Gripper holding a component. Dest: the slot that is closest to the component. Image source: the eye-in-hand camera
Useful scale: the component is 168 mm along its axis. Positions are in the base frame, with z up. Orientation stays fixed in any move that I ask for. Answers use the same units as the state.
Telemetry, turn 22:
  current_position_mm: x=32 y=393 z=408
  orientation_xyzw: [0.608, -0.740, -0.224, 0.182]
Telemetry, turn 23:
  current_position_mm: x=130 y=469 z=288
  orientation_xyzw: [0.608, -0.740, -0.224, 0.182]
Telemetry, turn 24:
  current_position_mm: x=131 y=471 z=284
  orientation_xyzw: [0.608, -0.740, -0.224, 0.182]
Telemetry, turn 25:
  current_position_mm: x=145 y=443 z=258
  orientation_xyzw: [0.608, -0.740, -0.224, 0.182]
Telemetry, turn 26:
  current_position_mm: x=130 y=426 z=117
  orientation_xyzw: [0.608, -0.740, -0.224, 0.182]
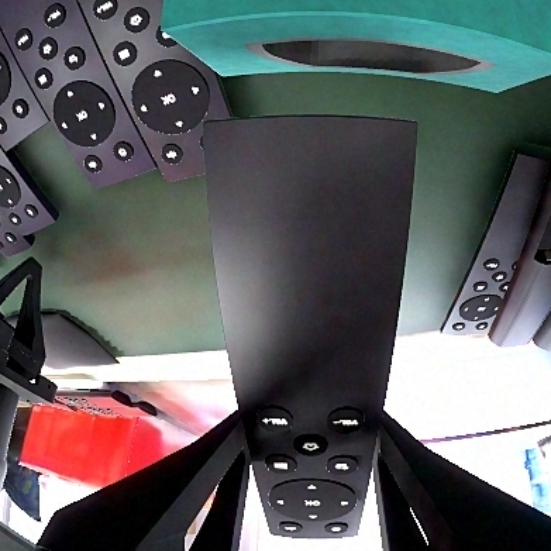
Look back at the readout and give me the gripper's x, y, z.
x=130 y=426 z=117
